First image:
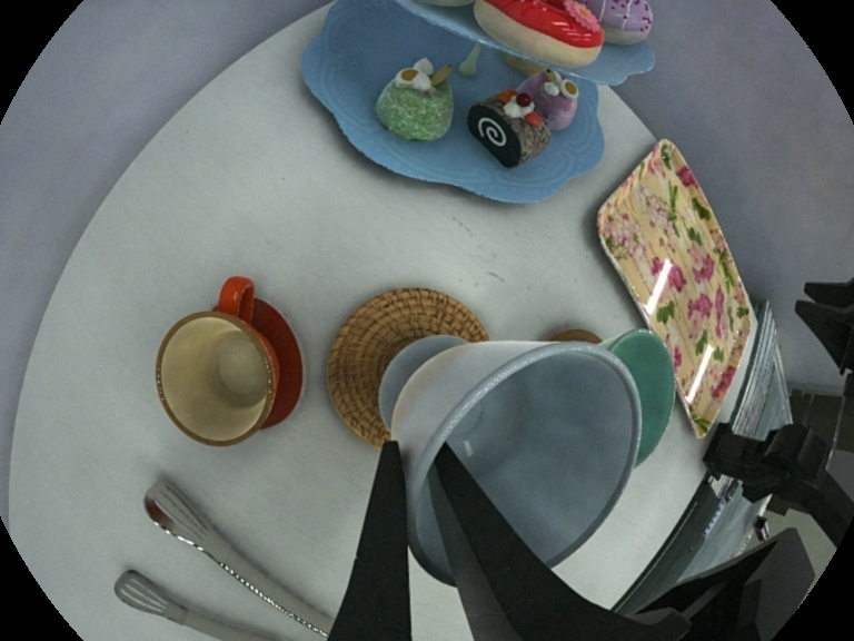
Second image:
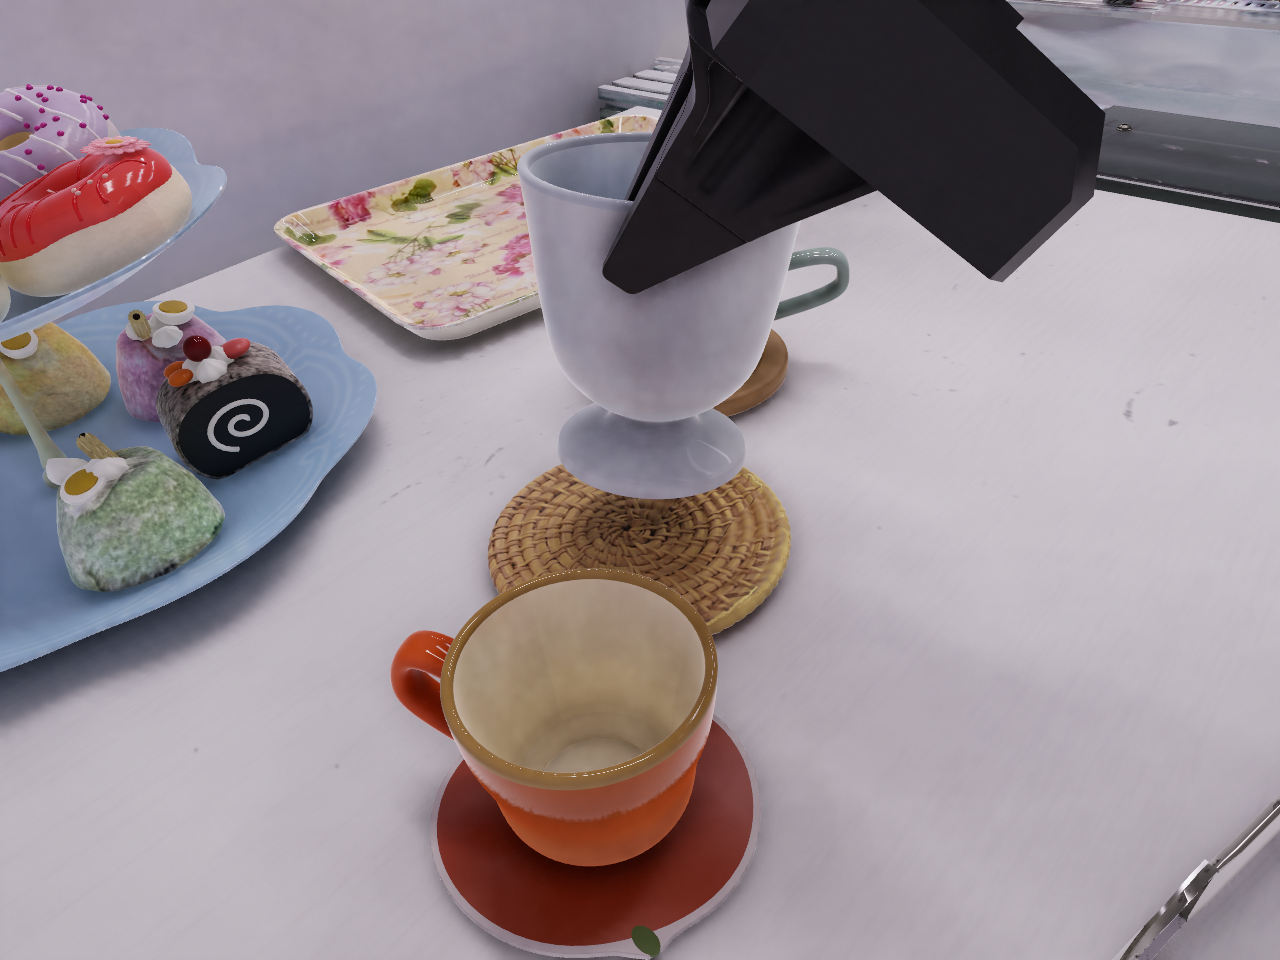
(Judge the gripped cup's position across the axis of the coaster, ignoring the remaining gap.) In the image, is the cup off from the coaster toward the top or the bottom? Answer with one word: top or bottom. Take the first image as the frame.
bottom
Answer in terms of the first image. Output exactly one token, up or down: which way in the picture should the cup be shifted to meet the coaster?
up
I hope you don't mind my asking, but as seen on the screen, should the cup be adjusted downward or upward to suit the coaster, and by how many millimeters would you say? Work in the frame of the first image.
Upward, 6.5 mm
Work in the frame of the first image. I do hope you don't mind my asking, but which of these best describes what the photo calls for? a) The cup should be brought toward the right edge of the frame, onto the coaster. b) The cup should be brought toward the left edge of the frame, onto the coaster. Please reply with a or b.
b
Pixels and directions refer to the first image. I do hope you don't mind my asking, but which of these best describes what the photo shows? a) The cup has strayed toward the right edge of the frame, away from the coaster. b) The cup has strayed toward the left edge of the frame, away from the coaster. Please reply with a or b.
a
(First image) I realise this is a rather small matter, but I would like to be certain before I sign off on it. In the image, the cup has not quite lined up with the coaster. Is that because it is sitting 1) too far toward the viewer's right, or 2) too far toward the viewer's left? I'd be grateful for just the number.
1
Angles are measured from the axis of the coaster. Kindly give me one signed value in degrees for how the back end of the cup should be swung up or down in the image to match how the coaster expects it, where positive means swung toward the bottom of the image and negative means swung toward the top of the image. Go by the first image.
-5.7°
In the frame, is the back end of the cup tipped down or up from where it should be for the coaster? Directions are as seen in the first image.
down
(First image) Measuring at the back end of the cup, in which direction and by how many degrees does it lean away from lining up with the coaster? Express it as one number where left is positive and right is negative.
-5.2°
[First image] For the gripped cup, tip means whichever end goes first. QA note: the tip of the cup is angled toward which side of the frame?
Left
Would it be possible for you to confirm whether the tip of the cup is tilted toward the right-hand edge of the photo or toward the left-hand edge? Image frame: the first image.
It is tilted toward the left-hand edge.
